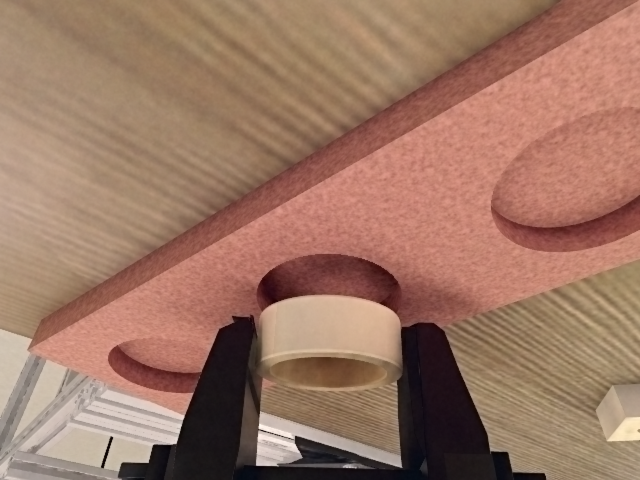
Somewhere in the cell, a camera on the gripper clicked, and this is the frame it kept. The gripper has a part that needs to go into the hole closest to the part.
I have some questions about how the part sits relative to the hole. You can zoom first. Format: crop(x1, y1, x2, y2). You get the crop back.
crop(130, 100, 430, 400)
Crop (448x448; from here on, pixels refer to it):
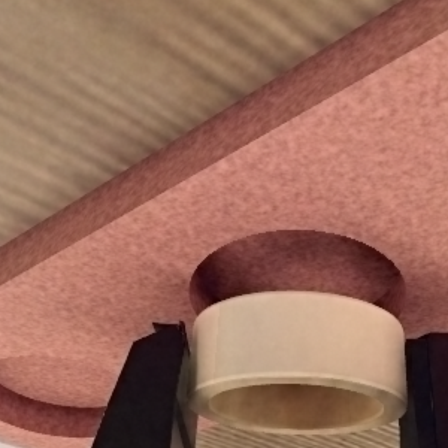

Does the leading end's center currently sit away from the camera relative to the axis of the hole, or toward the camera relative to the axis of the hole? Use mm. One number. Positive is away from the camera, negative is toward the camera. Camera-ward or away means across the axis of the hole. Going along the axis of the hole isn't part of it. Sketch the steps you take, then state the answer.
Leading end at (298, 331), hole at (297, 299)
Gap along the axis ≈ 9.4 mm
Pushed straight in, it lands at (298, 291)
Its miss has a component of 8.0 px toward the camera
Scale that way ≈ 2.82 px/mm
Offset = 8.0 / 2.82 = 2.8 mm
Final answer: -2.8

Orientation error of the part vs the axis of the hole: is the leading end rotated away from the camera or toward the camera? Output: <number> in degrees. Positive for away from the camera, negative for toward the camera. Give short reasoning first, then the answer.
Leading end at (298, 331)
10 mm back along its center line: (297, 382)
If it were straight, that would be at (298, 378)
The difference has a component of 5.2 px away from the camera
At about 2.62 px/mm, that's 5.2 / 2.62 = 2.0 mm
Its rear end leans asin(2.0 / 10) = 12° that way, so its leading end points toward the camera
Final answer: -12

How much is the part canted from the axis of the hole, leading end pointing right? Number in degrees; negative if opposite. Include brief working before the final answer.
Leading end at (298, 331)
10 mm back along its center line: (297, 382)
If it were straight, that would be at (298, 378)
The difference has a component of 1.1 px left
At about 5.39 px/mm, that's 1.1 / 5.39 = 0.2 mm
Its rear end leans asin(0.2 / 10) = 1° that way, so its leading end points right
Final answer: +1

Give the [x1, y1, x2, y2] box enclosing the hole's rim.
[188, 230, 406, 354]

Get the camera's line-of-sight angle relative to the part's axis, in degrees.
69°

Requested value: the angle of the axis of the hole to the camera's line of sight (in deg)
56°

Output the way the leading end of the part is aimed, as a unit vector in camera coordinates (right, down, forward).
[0.03, -0.86, 0.50]

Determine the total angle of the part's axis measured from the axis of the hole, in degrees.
12°
